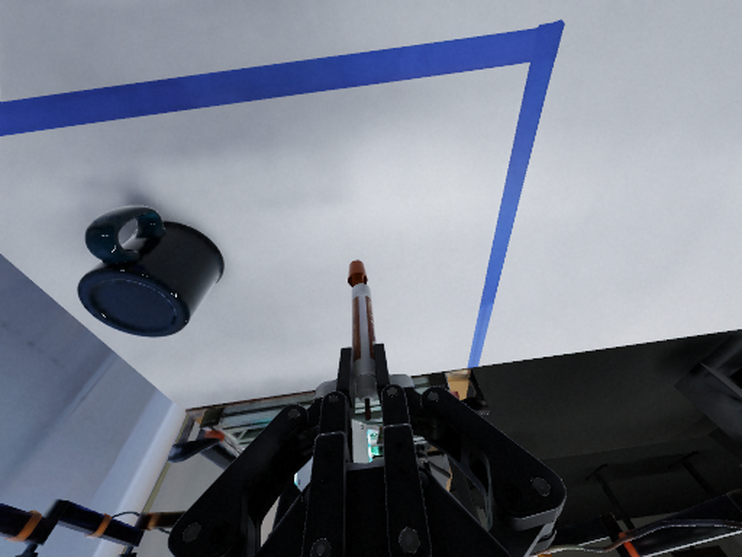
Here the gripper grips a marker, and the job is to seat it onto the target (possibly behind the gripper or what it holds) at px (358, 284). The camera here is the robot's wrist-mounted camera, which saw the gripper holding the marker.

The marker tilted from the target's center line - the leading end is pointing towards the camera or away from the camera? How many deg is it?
Away, 4.1°
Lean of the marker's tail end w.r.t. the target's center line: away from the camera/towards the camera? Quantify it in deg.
Towards, 4.1°
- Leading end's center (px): (361, 291)
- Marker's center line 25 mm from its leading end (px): (362, 309)
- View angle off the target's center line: 38.7°
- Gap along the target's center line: 3 mm
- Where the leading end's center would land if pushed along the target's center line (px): (361, 288)
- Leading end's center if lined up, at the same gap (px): (358, 286)
